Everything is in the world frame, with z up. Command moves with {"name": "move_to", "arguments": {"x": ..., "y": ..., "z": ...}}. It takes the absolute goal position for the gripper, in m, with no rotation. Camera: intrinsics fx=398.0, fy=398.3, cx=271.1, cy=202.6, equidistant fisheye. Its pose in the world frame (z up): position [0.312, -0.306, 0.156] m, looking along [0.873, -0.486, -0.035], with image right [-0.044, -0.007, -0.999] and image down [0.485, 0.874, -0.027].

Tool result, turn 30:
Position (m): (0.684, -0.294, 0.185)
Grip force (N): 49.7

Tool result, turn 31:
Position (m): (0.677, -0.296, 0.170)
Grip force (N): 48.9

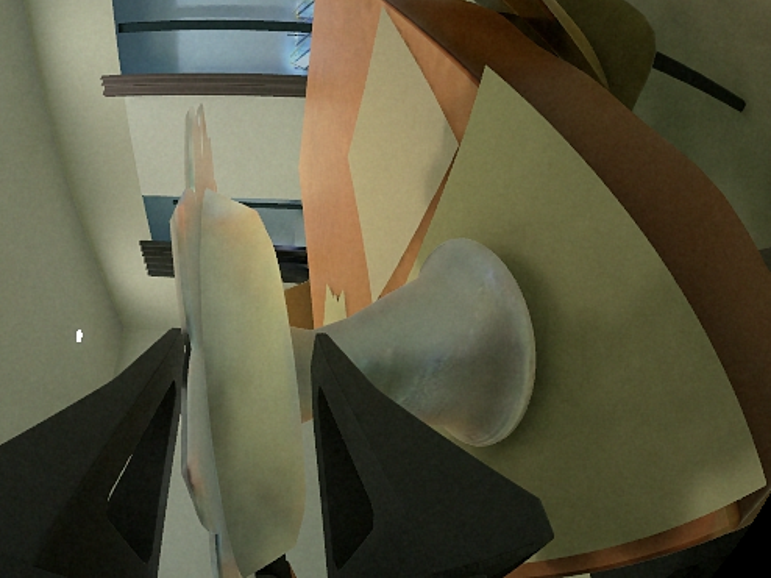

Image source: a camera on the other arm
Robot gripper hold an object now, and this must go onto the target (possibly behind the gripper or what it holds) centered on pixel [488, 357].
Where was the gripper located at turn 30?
(0.684, -0.294, 0.185)
